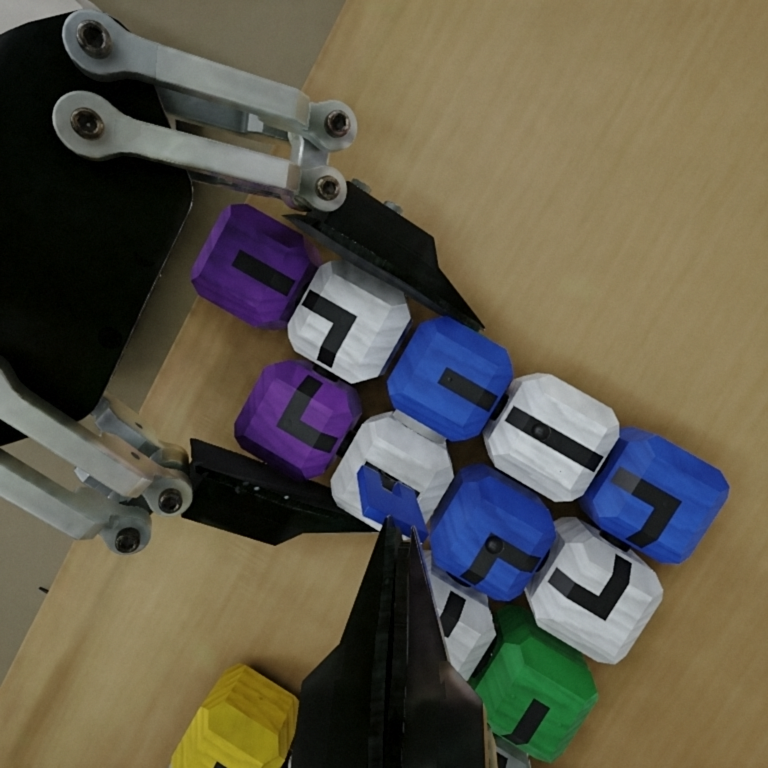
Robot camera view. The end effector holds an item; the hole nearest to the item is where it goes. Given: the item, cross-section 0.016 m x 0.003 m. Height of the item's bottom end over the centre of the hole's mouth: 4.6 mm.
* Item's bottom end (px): (384, 477)
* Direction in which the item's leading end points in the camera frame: [-0.12, -0.31, 0.94]
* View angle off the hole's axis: 14 deg
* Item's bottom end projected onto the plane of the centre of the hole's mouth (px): (386, 473)
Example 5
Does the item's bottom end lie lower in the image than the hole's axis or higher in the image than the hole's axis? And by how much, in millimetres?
Higher, 2 mm
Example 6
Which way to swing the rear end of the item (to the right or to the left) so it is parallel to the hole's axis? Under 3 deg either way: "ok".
Left
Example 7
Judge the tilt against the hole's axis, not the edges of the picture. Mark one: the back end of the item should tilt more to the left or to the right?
left
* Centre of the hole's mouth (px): (389, 482)
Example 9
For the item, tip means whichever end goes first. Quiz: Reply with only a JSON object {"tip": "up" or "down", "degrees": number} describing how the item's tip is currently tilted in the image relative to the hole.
{"tip": "up", "degrees": 16}
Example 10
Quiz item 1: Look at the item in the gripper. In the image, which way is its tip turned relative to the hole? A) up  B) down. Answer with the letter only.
A
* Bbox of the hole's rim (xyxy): [359, 460, 420, 505]
